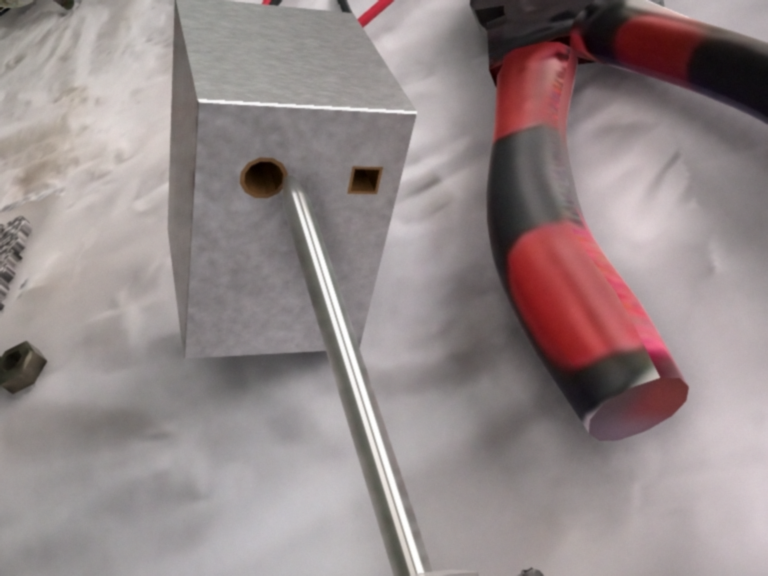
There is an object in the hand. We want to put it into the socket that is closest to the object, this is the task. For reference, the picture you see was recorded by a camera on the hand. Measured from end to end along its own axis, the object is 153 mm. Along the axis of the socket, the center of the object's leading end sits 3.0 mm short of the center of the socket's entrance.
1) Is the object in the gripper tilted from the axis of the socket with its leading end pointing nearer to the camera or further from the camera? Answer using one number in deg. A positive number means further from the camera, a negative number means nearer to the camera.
-10
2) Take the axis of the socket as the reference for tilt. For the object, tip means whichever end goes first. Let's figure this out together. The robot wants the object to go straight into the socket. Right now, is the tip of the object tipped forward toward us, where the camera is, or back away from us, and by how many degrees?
Forward toward us, 10 degrees.
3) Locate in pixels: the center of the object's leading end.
[289, 180]
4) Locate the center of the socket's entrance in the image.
[263, 178]
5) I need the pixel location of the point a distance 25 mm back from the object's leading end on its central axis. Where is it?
[321, 283]
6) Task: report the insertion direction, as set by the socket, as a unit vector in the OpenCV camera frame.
[-0.27, -0.64, 0.72]
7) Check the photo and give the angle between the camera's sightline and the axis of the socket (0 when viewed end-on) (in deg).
33°
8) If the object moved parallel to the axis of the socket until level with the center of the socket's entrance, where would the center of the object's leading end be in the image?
[286, 171]
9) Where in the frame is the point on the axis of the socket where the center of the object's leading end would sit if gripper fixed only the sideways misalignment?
[266, 187]
